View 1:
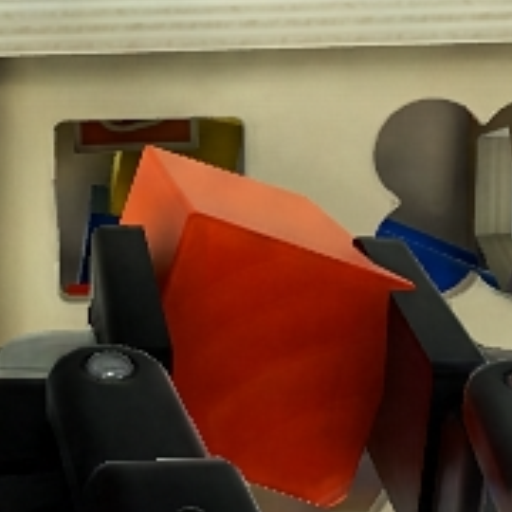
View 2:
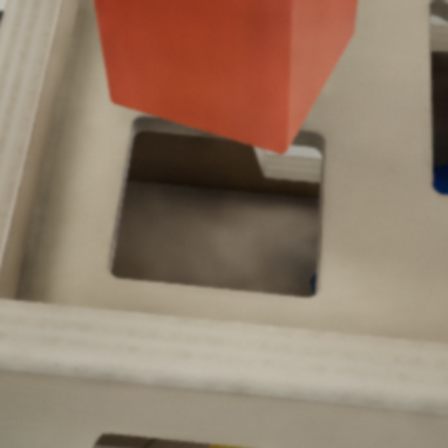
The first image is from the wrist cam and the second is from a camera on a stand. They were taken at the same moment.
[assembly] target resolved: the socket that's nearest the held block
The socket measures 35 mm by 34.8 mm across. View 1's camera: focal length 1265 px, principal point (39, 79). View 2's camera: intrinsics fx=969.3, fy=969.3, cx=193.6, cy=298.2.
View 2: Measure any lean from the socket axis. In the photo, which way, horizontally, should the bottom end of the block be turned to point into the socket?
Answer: Left
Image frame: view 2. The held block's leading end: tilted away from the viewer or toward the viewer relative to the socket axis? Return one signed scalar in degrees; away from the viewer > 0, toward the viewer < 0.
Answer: -4
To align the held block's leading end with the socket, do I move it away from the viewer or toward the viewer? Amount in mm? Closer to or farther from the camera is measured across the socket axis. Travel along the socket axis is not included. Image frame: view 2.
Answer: 7.4 mm toward
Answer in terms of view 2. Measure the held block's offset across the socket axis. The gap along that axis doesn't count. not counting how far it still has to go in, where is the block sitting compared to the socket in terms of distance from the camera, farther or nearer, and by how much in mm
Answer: farther, 7.4 mm
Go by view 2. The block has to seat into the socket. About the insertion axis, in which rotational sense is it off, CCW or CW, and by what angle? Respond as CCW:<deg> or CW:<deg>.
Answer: CW:20
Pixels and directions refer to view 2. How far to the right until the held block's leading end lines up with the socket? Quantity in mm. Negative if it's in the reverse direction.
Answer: -0.2
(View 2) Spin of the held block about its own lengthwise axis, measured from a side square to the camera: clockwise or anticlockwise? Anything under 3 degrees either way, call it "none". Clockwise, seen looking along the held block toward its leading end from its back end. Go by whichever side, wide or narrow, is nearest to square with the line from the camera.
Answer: Clockwise
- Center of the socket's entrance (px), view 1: (150, 211)
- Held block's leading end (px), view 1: (200, 252)
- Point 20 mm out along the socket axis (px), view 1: (154, 244)
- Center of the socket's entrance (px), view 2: (221, 201)
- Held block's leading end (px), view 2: (234, 69)
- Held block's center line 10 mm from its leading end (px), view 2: (233, 17)
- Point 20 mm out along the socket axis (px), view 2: (228, 125)
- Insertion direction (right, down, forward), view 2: [-0.03, 0.50, 0.86]
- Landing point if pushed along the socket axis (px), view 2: (225, 167)
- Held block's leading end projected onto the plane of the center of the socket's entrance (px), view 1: (190, 211)
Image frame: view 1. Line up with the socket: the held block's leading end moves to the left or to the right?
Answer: Left
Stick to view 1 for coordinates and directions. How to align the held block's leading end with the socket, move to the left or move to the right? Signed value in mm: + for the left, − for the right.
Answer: 7.3
